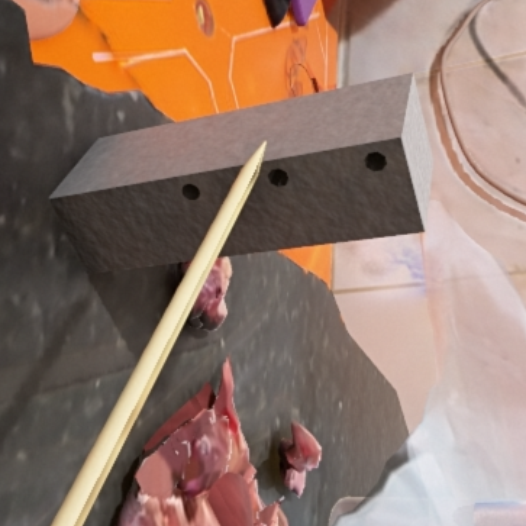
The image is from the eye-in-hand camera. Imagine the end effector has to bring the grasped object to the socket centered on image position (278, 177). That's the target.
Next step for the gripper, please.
Swing the grasped object's rear end 5° to the near side, pivoting on its leading end. Shift the grasped object 7.5 mm right and 9.9 mm to the far side. Then guide it straight in.
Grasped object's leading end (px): (265, 142)
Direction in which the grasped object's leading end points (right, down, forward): [0.33, -0.60, 0.73]
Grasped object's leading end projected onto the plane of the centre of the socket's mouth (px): (266, 140)
